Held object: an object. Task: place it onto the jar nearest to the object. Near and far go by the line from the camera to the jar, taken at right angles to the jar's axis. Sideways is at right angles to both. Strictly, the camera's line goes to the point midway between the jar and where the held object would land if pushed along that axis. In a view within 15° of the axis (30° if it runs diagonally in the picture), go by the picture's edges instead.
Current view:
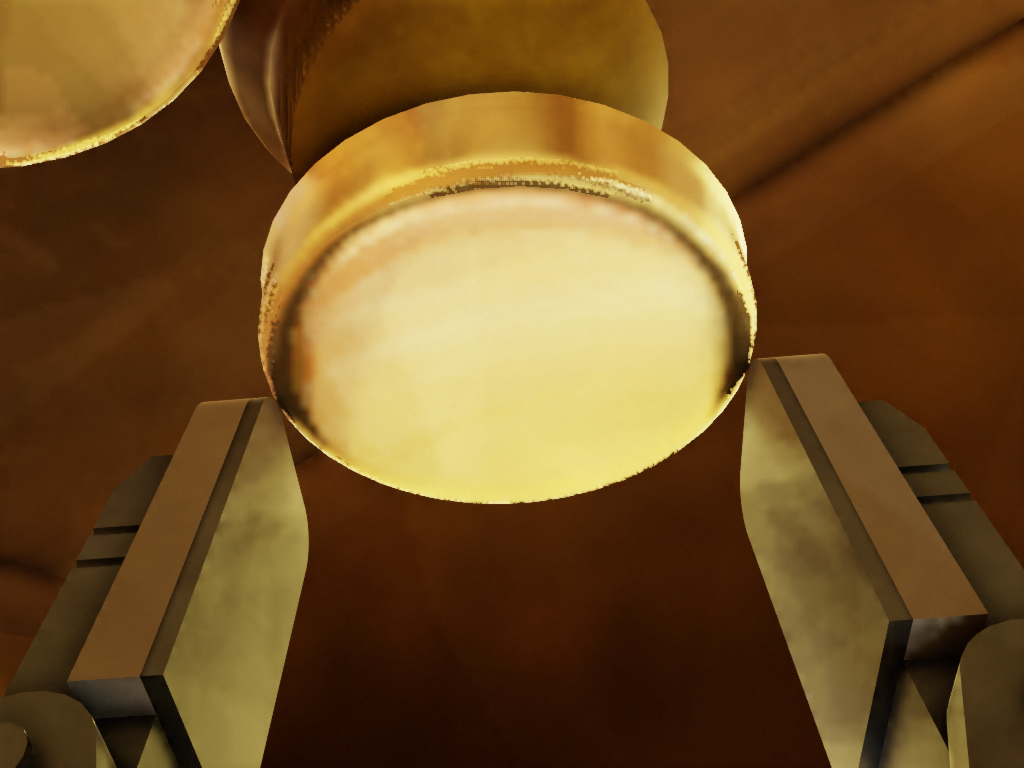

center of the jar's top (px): (489, 139)
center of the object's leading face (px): (506, 299)
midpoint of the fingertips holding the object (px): (518, 473)
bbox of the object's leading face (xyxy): [262, 87, 745, 442]
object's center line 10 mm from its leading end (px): (510, 368)
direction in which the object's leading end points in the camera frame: [-0.05, -0.76, 0.65]
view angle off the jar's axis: 38°
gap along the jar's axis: 14.7 mm
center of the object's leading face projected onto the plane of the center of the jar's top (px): (465, 216)

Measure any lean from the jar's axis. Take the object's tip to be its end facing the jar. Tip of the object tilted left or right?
Right

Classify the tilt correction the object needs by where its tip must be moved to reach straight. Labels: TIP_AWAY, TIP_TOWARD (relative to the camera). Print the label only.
TIP_TOWARD

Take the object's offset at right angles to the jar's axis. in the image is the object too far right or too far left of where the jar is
too far left

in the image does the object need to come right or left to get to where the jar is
right

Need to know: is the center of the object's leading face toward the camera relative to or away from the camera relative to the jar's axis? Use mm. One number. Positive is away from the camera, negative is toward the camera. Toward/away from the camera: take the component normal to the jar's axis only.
8.2

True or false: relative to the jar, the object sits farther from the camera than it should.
True
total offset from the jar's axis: 10.5 mm
